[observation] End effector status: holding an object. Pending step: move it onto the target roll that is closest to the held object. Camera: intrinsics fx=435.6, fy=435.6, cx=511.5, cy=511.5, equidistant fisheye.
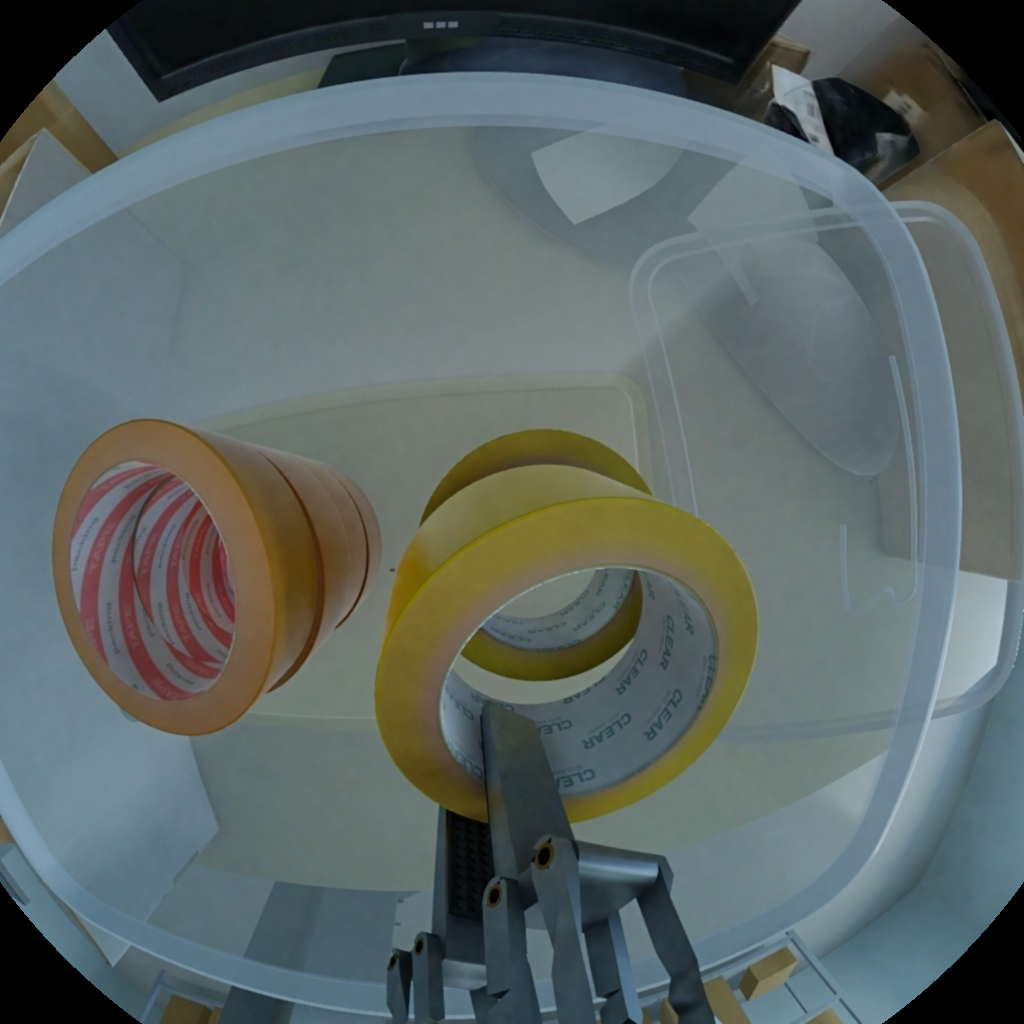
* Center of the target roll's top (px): [547, 560]
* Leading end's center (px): [541, 612]
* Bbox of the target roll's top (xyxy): [414, 428, 667, 681]
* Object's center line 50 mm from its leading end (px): [579, 683]
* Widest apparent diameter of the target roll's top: 256 px
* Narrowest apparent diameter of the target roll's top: 248 px
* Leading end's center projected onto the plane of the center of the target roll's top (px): [533, 600]
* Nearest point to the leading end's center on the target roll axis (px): [557, 567]

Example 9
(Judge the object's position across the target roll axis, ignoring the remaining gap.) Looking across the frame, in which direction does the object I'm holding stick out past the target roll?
To the left.

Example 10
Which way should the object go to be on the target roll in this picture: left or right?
right

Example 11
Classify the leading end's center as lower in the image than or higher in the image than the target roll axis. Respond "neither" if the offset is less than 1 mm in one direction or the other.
Lower

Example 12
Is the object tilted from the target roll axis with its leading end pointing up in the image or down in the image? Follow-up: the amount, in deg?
Up, 11.2 degrees

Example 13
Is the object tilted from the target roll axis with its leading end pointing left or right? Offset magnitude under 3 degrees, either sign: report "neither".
Left

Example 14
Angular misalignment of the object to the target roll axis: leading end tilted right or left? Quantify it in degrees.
Left, 3.7 degrees
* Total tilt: 11.8 degrees
